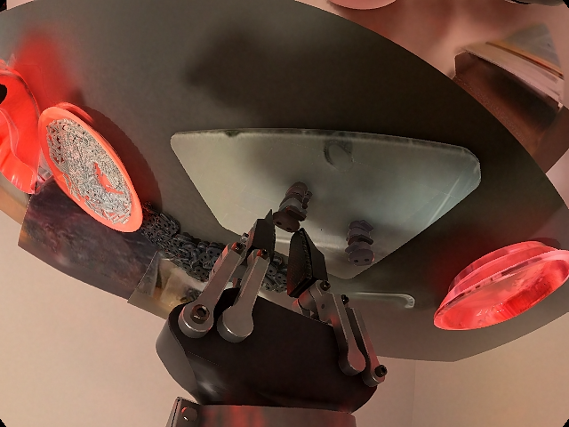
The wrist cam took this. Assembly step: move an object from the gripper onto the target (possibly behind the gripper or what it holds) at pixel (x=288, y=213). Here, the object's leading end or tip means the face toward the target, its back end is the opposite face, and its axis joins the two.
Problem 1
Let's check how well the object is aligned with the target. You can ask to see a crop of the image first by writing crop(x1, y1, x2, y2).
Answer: crop(230, 160, 330, 260)
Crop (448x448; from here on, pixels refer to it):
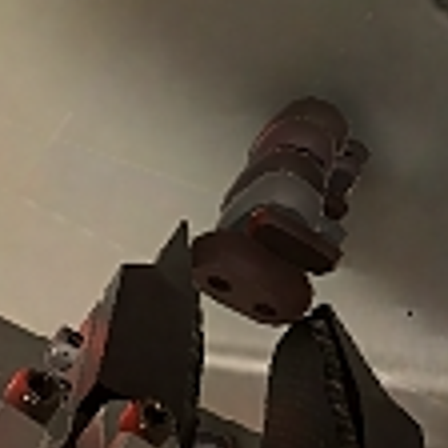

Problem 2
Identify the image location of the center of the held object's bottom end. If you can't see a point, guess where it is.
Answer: [255, 260]

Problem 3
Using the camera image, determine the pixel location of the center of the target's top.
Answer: [263, 240]

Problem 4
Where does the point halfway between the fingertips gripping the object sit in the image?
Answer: [245, 271]

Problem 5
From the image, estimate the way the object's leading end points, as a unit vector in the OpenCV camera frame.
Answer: [0.31, -0.81, 0.49]

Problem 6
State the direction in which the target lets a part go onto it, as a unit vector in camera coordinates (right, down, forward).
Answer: [0.20, -0.71, 0.67]

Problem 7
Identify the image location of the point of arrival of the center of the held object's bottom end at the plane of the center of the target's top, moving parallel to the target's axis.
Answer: [258, 249]

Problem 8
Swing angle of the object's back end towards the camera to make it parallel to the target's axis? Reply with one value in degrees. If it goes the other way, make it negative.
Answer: +12

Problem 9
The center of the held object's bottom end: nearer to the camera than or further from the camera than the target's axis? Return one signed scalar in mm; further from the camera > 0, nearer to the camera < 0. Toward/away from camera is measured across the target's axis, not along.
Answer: +2

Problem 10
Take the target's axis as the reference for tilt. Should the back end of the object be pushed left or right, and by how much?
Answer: Right, 5°

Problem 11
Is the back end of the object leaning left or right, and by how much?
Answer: Left, 5°
